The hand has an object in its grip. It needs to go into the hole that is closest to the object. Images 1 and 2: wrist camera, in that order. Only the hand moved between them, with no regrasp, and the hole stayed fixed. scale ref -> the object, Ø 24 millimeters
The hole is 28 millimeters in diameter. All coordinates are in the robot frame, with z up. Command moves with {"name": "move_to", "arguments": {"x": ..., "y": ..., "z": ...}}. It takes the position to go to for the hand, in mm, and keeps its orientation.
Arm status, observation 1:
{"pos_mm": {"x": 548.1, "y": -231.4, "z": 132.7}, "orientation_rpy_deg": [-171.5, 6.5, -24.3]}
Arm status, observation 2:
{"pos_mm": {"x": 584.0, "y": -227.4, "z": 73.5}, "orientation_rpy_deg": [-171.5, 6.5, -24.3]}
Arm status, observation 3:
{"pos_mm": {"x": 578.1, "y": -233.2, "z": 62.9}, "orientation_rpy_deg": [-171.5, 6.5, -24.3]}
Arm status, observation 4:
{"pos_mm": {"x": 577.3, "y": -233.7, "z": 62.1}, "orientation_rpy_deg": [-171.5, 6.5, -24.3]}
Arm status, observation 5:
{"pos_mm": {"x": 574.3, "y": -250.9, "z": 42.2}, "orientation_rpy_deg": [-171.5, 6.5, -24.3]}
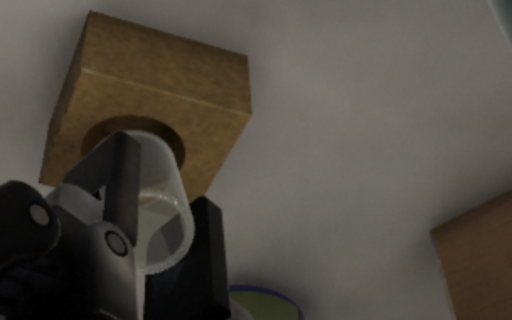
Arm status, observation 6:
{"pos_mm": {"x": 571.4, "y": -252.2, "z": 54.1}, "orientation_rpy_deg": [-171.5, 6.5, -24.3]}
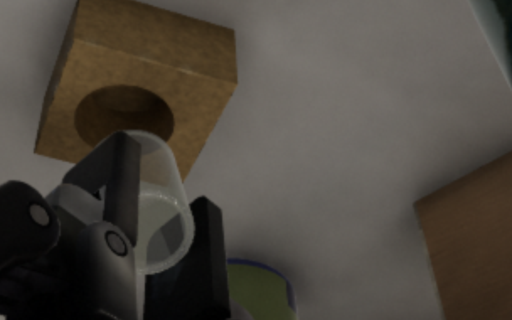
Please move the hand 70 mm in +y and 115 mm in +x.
{"name": "move_to", "arguments": {"x": 686.4, "y": -182.2, "z": 54.1}}

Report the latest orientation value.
[-171.5, 6.5, -24.3]
